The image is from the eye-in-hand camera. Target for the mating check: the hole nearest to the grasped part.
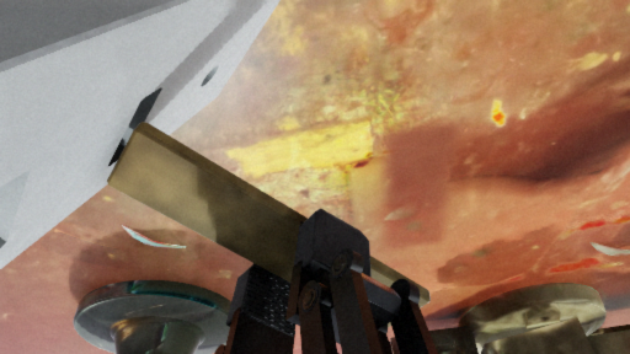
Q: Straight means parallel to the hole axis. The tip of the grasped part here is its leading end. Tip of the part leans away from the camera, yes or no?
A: No
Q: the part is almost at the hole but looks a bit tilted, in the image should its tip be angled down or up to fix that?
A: its tip should be angled up.
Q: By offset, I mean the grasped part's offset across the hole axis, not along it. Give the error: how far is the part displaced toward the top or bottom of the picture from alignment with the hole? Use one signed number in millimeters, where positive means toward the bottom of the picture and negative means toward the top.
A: +6.6 mm
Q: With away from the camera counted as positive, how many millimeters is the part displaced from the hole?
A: -3.4 mm
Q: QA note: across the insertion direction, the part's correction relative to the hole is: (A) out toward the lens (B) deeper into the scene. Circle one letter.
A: B
